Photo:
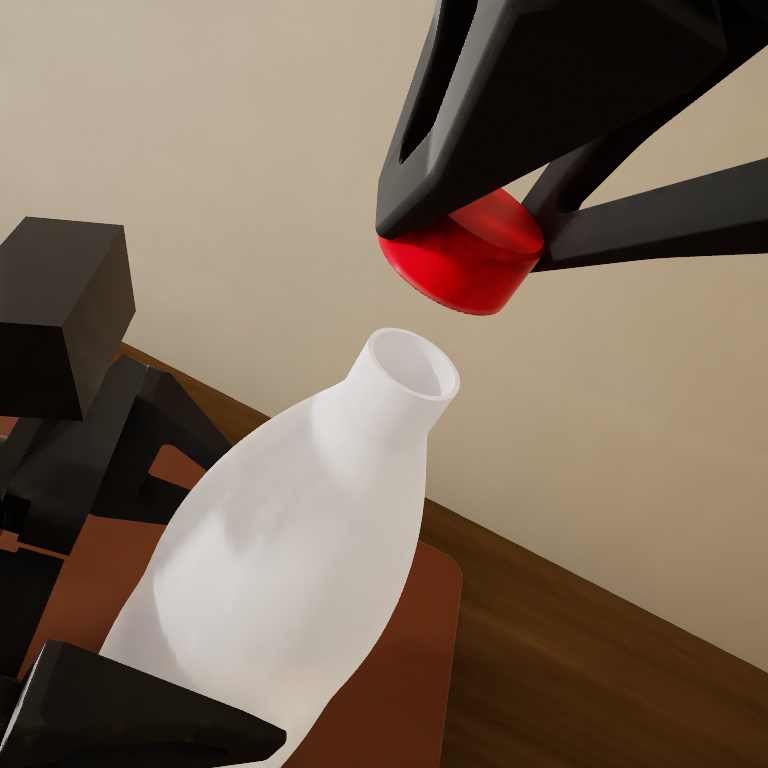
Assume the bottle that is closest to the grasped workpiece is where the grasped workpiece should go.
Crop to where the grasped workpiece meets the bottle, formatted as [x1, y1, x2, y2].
[180, 170, 520, 510]
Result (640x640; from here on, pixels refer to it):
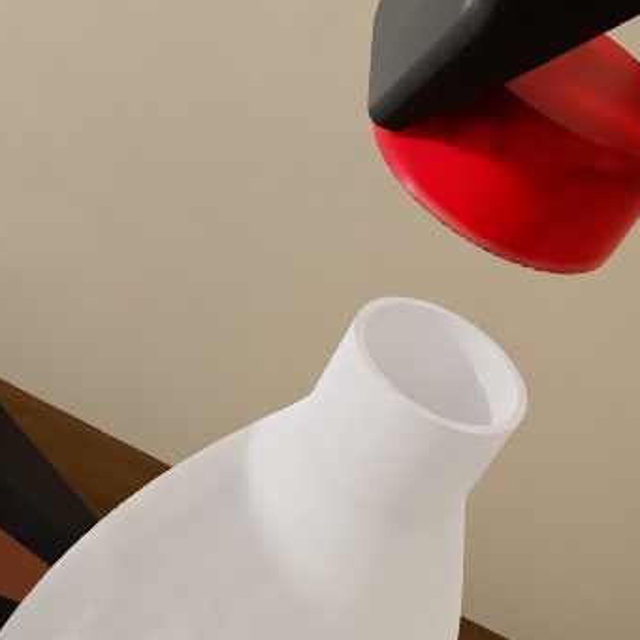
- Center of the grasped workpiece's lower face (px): (494, 178)
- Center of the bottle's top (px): (442, 361)
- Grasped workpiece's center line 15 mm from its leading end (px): (567, 68)
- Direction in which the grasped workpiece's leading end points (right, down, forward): [-0.45, 0.65, 0.61]
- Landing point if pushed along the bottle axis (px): (391, 350)
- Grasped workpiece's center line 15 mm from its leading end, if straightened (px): (564, 63)
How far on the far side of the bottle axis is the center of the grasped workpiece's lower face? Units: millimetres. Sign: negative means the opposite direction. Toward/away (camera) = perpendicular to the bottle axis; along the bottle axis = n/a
-4
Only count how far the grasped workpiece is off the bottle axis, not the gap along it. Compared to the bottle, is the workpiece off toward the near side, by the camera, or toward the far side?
Toward the near side, 4 mm.
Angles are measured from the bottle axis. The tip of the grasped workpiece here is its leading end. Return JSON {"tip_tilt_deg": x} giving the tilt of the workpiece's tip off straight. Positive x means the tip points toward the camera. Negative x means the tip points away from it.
{"tip_tilt_deg": -3}
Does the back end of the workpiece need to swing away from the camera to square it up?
Yes
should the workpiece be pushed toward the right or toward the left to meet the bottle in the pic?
toward the right
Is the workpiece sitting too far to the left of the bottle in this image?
Yes
